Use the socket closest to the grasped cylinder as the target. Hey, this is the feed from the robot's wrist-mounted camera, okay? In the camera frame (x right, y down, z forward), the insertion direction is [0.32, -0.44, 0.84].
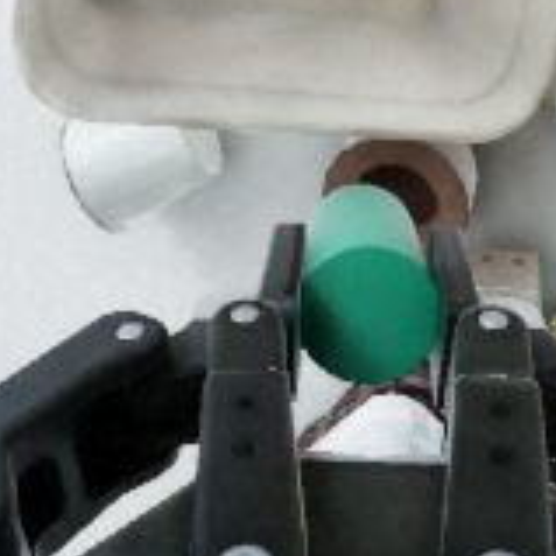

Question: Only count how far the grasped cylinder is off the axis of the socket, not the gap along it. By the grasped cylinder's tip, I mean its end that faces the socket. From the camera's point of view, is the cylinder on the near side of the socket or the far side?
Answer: The near side.
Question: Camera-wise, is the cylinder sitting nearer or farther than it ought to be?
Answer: nearer
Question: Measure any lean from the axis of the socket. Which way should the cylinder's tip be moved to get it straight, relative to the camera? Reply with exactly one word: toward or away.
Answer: toward
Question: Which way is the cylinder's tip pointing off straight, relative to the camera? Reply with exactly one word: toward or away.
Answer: away
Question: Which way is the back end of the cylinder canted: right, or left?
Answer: It's canted right.
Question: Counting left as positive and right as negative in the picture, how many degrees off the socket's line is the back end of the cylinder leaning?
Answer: -8°
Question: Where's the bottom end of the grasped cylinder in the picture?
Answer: (361, 237)
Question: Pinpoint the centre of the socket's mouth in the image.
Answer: (393, 207)
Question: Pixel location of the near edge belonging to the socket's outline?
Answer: (411, 168)
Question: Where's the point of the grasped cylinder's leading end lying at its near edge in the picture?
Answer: (381, 187)
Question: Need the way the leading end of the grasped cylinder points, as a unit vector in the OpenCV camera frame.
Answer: [0.11, -0.28, 0.96]
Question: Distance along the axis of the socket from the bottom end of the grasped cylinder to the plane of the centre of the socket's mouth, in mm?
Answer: Hard to tell at this size: roughly 37 to 63 mm. A closer look would help.
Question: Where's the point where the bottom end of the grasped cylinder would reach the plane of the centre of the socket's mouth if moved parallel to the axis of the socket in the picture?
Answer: (392, 173)
